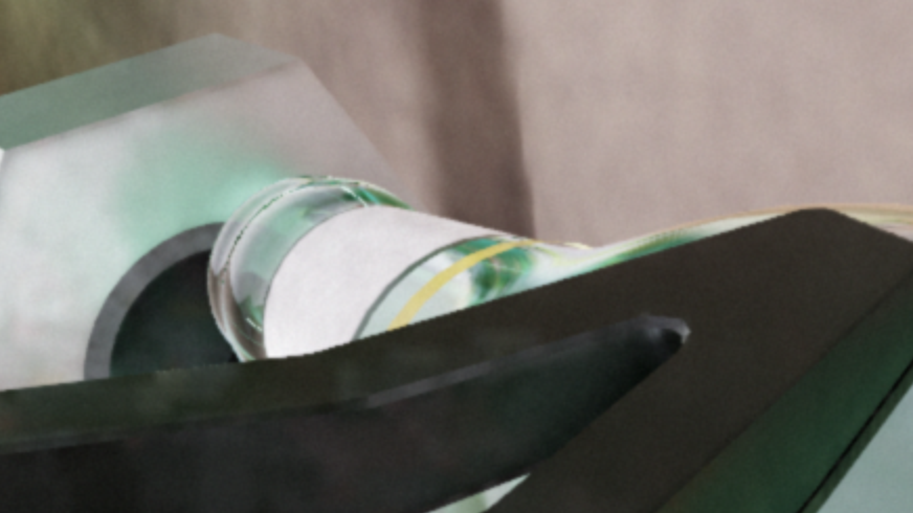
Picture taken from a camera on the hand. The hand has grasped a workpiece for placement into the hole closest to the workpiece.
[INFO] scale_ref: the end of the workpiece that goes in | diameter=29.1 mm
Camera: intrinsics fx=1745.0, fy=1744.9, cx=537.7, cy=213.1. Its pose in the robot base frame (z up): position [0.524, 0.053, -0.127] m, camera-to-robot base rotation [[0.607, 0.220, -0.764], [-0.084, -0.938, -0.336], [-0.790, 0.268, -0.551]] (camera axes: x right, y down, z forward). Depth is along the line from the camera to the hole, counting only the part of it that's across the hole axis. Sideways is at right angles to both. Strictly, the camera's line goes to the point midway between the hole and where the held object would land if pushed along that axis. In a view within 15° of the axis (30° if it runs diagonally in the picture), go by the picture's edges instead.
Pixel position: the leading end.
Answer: (298, 269)
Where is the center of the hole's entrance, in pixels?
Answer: (216, 357)
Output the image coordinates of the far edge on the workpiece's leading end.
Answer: (372, 313)
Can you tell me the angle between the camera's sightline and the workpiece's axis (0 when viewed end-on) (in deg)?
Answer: 25°
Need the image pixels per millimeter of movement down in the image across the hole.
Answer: 7.5
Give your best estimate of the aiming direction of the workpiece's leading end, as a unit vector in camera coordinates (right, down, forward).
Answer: [-0.48, -0.20, 0.85]
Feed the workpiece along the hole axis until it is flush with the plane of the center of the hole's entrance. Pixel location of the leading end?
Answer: (274, 258)
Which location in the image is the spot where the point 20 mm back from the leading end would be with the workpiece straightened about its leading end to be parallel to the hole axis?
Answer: (378, 308)
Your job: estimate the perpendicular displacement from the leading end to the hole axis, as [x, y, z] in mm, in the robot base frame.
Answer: [0.0, -11.2, 10.7]
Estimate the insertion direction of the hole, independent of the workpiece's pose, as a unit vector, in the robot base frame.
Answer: [-1.00, 0.00, 0.00]
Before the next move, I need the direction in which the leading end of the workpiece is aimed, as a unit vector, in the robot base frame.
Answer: [-0.99, -0.06, -0.14]
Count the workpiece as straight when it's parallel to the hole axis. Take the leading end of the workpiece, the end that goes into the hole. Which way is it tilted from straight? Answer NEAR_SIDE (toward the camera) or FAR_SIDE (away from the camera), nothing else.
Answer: FAR_SIDE
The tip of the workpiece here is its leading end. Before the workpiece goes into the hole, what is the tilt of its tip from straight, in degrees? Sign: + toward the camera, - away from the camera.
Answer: -8°
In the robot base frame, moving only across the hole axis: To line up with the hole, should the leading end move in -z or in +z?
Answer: +z
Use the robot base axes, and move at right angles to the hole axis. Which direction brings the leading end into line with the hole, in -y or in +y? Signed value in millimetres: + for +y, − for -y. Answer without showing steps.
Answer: -11
